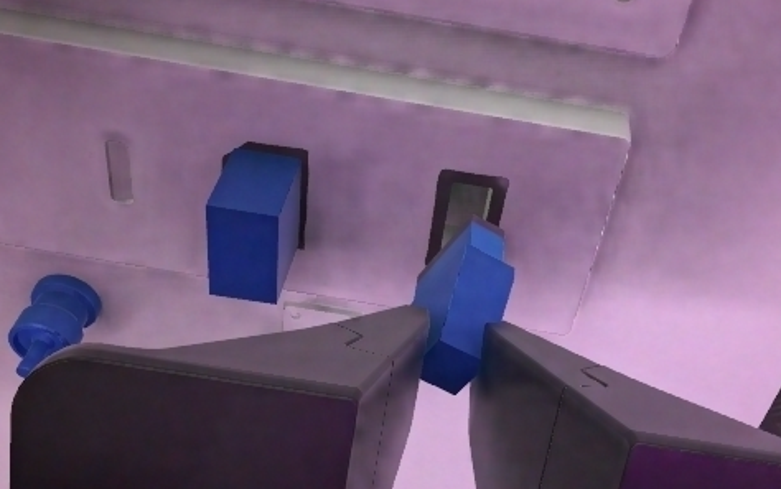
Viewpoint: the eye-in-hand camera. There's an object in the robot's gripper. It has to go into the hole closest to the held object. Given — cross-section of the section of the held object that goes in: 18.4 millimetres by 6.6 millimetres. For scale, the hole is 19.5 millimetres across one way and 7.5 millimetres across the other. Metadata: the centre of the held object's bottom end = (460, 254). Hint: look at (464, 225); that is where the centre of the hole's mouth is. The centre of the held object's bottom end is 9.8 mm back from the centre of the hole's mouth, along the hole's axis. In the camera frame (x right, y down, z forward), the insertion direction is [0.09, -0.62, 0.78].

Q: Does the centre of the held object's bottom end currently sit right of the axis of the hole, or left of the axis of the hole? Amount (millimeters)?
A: Left, 0.3 mm
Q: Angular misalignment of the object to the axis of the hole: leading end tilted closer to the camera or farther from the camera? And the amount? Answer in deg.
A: Closer, 1 deg
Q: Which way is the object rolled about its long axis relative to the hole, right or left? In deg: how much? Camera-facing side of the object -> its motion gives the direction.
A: Right, 24 deg
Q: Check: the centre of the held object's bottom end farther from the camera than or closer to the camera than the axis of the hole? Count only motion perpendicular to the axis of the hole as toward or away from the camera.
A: Closer
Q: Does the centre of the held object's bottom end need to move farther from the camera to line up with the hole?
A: Yes
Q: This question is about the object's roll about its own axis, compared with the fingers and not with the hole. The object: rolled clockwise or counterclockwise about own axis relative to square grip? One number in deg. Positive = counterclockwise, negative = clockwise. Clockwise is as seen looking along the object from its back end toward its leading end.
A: -23
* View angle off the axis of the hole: 40 deg
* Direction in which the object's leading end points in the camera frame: [0.08, -0.64, 0.77]
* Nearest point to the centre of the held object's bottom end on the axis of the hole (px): (460, 261)
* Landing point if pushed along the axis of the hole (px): (464, 218)
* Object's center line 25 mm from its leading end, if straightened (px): (446, 362)
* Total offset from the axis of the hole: 1.8 mm
